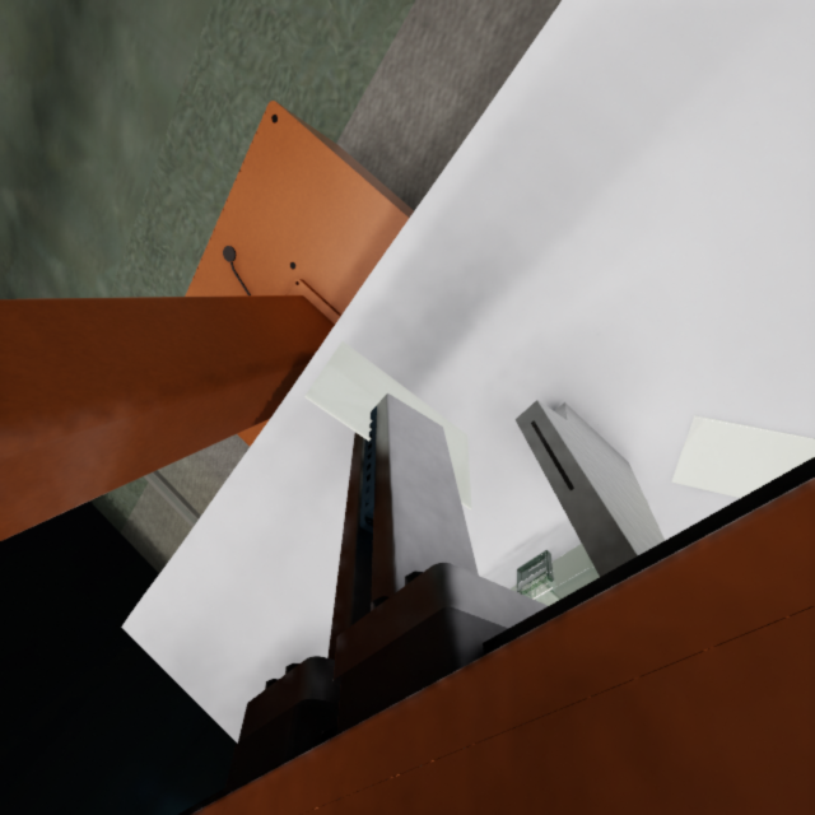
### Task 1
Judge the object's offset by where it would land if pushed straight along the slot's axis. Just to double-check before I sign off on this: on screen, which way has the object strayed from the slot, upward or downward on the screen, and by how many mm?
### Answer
Downward, 21 mm

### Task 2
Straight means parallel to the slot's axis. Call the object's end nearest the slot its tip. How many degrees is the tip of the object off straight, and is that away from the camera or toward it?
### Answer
13.6°, toward the camera

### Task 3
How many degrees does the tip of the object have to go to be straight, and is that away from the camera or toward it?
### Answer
13.6°, away from the camera

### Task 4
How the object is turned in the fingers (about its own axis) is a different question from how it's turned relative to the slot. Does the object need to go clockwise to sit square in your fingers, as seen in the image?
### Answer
No

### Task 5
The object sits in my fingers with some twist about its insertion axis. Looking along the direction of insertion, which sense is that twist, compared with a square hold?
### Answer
Clockwise

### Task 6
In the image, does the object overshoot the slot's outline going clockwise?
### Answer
Yes.

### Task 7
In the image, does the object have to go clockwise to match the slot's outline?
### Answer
No.

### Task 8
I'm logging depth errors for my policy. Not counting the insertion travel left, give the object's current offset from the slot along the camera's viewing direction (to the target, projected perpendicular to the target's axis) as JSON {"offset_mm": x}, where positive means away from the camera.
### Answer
{"offset_mm": -8}

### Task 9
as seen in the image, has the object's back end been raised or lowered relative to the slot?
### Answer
it's been raised.

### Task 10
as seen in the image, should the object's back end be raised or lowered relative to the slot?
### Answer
it should be lowered.

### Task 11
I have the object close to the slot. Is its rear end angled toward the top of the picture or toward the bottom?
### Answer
Top
